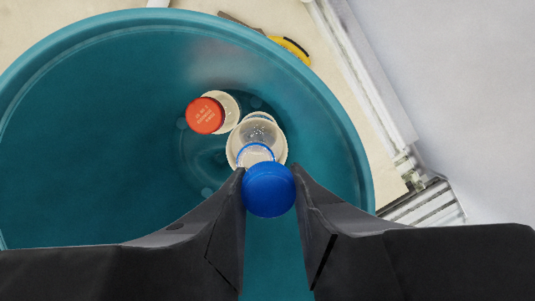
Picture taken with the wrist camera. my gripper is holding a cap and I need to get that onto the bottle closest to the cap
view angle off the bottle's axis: 15.5°
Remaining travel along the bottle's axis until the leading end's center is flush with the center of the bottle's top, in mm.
Unclear from this far: roughly 27 to 45 mm. A closer look would settle it.
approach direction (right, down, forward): [-0.02, -0.20, 0.98]
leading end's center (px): (268, 184)
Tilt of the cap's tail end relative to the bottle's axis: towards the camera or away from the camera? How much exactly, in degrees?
away, 8.1°
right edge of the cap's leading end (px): (294, 185)
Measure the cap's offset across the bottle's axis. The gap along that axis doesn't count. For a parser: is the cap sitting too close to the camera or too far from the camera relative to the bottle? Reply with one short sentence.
It is too far from the camera.
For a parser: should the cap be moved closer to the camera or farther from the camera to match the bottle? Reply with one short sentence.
It should be moved closer to the camera.
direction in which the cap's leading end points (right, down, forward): [-0.02, -0.34, 0.94]
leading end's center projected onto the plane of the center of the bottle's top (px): (266, 168)
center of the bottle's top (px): (255, 166)
